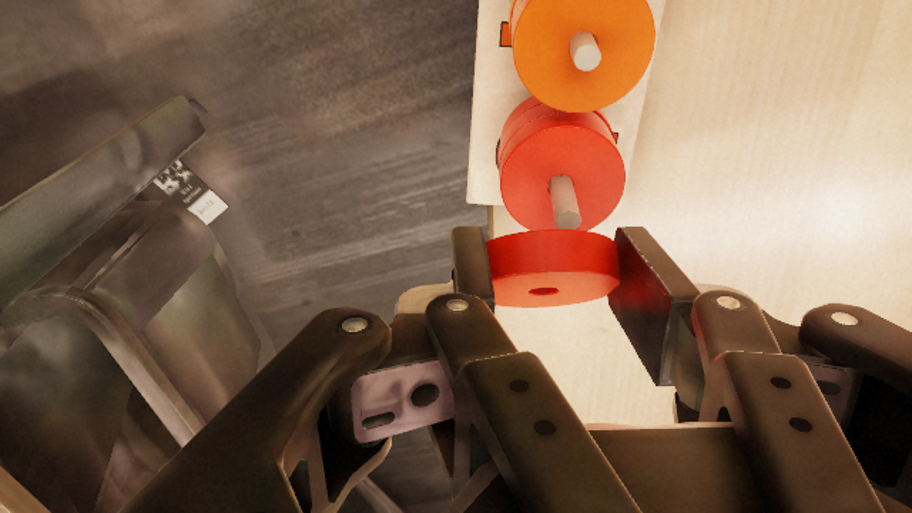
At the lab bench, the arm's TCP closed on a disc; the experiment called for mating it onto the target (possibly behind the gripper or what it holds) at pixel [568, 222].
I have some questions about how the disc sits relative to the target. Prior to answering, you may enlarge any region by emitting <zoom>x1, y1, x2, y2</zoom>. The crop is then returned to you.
<zoom>440, 110, 670, 340</zoom>
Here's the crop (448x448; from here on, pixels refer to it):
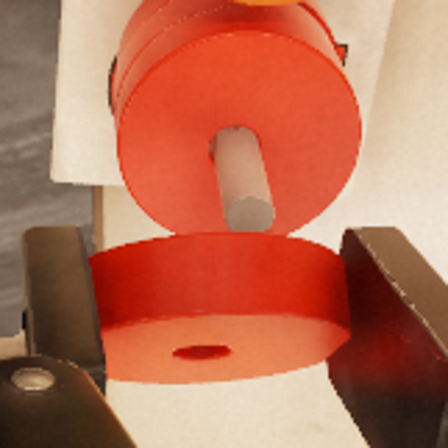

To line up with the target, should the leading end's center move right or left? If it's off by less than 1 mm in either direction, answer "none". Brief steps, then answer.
Leading end at (200, 277), target at (250, 218)
Gap along the axis ≈ 13.0 mm
Pushed straight on, it lands at (193, 226)
Its miss has a component of 57.3 px left
Scale that way ≈ 7.33 px/mm
Offset = 57.3 / 7.33 = 7.8 mm
So: Right

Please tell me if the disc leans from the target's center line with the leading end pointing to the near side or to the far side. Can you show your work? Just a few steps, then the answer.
If it were straight, the disc would be seen about 33° from end-on
It's seen about 73° from end-on
Its back end leans 73 - 33 = 40° to the far side, so its leading end points to the near side
So: Near side

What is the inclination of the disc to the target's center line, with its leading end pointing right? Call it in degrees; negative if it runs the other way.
5

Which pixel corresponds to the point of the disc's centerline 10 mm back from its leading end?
(205, 351)

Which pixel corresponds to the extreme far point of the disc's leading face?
(218, 313)

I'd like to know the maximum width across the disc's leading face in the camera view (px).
287 px

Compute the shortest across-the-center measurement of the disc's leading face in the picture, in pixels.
84 px

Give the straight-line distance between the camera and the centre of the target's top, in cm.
17.9 cm
